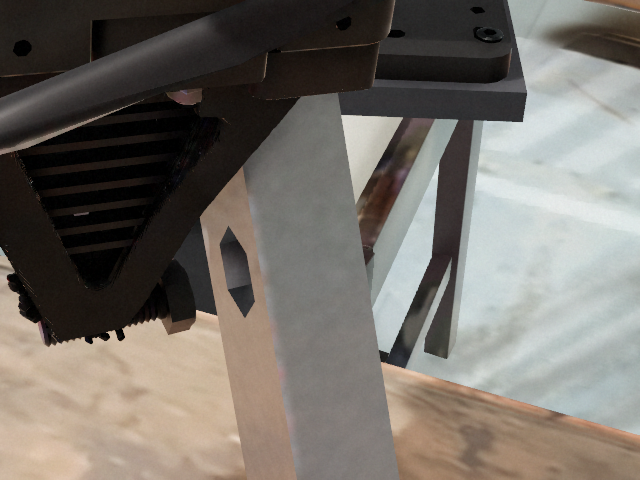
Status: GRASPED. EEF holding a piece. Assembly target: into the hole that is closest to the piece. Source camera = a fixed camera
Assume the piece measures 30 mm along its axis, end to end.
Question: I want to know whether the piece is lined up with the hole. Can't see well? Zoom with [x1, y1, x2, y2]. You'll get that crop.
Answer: [0, 40, 350, 390]
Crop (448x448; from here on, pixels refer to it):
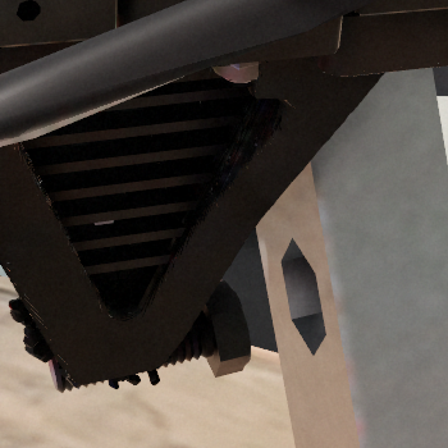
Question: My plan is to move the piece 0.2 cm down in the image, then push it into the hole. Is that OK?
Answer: Not yet. That move goes the wrong way. Move the piece 0.2 cm up in the image. Then slide it straight in.
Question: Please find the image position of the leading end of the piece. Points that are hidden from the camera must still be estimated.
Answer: x=238, y=324
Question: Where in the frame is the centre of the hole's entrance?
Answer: x=303, y=297
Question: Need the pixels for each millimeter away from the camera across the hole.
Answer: 1.7
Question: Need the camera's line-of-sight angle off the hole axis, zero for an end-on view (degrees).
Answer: 74 deg
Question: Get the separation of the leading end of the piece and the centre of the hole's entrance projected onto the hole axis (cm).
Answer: 1.2 cm
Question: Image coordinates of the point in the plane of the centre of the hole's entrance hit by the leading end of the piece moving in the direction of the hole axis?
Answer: x=307, y=308
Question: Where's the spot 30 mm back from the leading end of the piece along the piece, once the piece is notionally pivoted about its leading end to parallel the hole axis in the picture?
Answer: x=53, y=368
